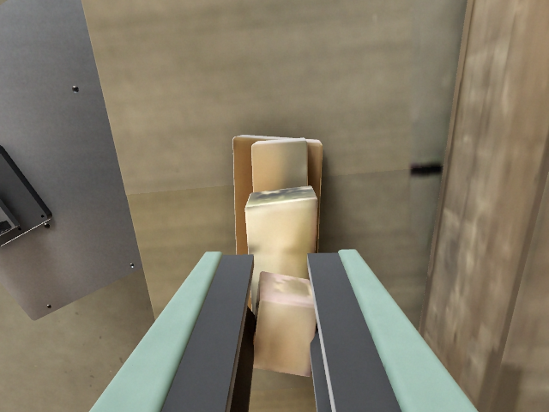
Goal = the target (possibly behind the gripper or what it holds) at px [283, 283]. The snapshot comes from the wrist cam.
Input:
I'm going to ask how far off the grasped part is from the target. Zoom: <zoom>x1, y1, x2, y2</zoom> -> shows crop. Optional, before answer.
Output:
<zoom>130, 102, 440, 412</zoom>
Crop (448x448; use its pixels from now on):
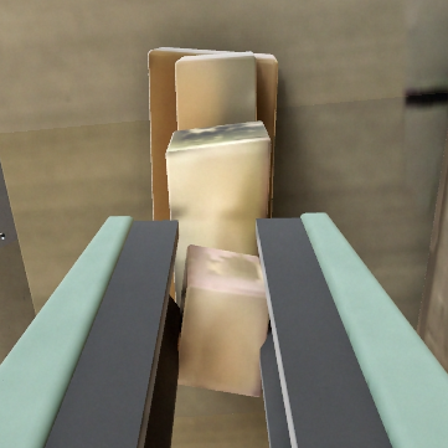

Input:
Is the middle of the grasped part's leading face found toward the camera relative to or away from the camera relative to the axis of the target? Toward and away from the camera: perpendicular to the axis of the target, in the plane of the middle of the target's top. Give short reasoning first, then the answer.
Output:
Leading end at (221, 297), target at (221, 262)
Gap along the axis ≈ 2.8 mm
Pushed straight on, it lands at (221, 288)
Its miss has a component of 25.9 px away from the camera
Scale that way ≈ 4.68 px/mm
Offset = 25.9 / 4.68 = 5.5 mm
So: Away

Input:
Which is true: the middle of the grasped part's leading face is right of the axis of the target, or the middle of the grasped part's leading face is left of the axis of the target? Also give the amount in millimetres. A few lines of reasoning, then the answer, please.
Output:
Leading end at (221, 297), target at (221, 262)
Gap along the axis ≈ 2.8 mm
Pushed straight on, it lands at (221, 288)
Its miss has a component of 0.4 px left
Scale that way ≈ 5.31 px/mm
Offset = 0.4 / 5.31 = 0.1 mm
So: Left, 0.1 mm

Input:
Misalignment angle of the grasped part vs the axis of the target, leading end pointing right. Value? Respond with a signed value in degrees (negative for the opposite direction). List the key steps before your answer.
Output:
Leading end at (221, 297)
10 mm back along its center line: (222, 334)
If it were straight, that would be at (221, 333)
The difference has a component of 0.2 px right
At about 6.14 px/mm, that's 0.2 / 6.14 = 0.0 mm
Its rear end leans asin(0.0 / 10) = 0° that way
So: 0

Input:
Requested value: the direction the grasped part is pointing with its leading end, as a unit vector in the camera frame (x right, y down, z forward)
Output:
[0.02, -0.28, 0.96]
